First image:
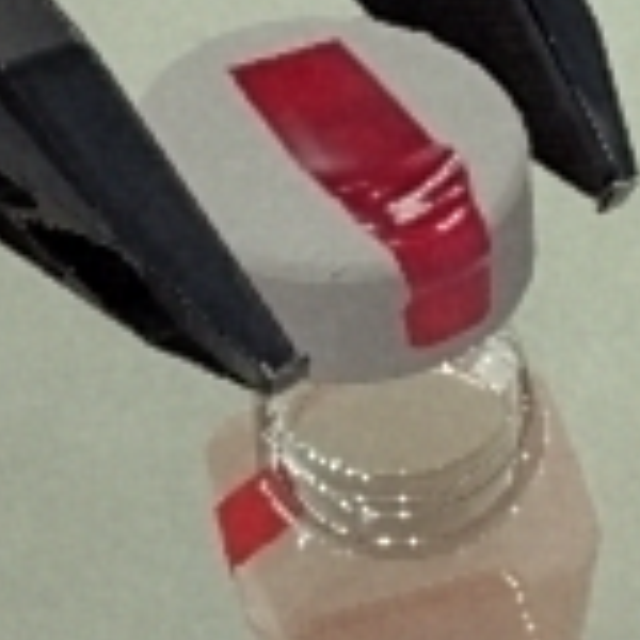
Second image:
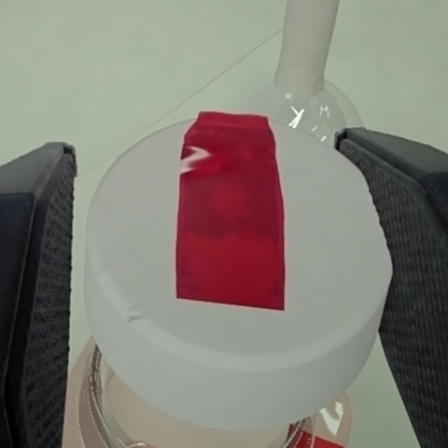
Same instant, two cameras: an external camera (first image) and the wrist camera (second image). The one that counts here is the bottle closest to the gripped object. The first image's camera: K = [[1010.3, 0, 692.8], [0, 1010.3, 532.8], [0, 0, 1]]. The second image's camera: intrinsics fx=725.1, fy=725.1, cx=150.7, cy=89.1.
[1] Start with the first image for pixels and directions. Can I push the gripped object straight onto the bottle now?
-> No. Move the gripped object 3.1 mm right and 1.0 mm farther from the camera. Then slide it straight on.
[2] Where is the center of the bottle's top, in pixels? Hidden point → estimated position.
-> x=396, y=368
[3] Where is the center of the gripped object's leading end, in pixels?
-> x=352, y=241
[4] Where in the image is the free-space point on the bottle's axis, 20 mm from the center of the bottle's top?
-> x=384, y=260
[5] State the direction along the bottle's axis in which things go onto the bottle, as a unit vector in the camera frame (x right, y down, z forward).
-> [-0.18, 0.49, 0.85]
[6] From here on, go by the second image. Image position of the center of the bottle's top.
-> x=199, y=361
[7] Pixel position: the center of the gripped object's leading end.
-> x=230, y=282
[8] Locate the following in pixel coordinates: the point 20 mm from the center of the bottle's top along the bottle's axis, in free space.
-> x=205, y=294
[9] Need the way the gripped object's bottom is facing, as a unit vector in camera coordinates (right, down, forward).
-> [0.01, 0.72, 0.69]
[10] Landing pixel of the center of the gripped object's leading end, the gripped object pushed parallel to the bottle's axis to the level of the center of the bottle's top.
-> x=219, y=365
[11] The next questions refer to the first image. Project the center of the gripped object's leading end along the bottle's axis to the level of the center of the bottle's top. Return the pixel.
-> x=372, y=376
